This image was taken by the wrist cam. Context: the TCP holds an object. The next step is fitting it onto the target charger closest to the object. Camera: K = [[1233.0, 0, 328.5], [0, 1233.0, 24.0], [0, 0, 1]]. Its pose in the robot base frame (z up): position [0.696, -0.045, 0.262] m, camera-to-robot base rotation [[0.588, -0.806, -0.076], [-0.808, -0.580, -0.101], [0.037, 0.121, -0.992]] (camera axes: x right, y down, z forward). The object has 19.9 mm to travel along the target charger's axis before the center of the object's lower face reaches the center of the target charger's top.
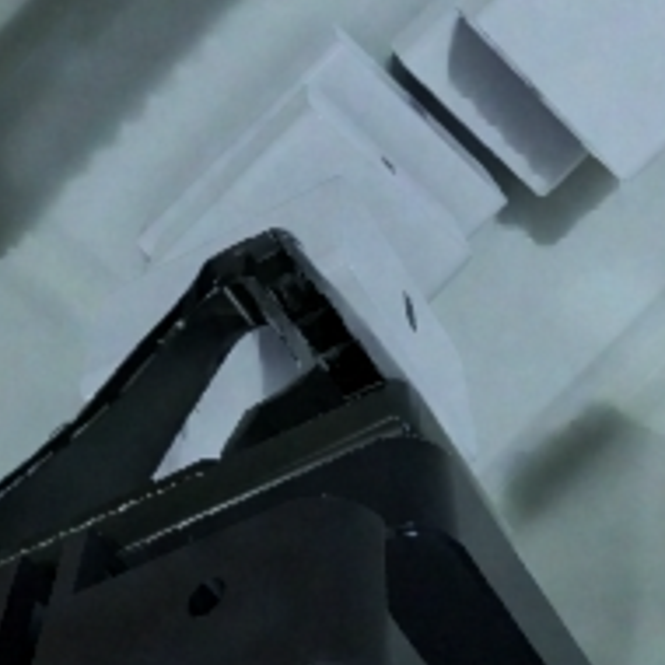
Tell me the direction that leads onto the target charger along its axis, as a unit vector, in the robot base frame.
[0.00, 0.00, -1.00]

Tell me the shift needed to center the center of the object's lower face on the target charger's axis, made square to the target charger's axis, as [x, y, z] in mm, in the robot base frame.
[3.7, -2.5, 0.0]

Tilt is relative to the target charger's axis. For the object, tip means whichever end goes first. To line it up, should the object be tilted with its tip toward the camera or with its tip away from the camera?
Tilt it 14° with its tip away from the camera.

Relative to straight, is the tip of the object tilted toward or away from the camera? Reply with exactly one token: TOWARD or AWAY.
TOWARD

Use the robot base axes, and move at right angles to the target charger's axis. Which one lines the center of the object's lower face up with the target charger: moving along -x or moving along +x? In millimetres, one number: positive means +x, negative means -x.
3.7

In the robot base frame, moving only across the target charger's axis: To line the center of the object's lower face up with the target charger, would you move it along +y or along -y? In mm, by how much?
-y, 2.5 mm

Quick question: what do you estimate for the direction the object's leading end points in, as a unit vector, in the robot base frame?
[0.20, 0.12, -0.97]

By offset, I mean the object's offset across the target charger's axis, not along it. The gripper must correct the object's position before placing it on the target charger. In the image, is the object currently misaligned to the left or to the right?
To the left

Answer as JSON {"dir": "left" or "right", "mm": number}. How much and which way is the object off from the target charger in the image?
{"dir": "left", "mm": 4.2}

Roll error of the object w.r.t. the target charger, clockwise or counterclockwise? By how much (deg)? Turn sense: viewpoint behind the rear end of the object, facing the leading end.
clockwise, 16°

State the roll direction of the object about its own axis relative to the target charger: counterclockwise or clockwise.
clockwise
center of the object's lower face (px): (285, 322)
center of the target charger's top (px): (309, 271)
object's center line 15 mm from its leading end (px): (283, 382)
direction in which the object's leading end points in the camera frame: [-0.02, -0.35, 0.94]
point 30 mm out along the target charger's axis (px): (313, 336)
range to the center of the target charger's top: 21.6 cm
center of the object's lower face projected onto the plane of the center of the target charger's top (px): (284, 280)
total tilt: 14°
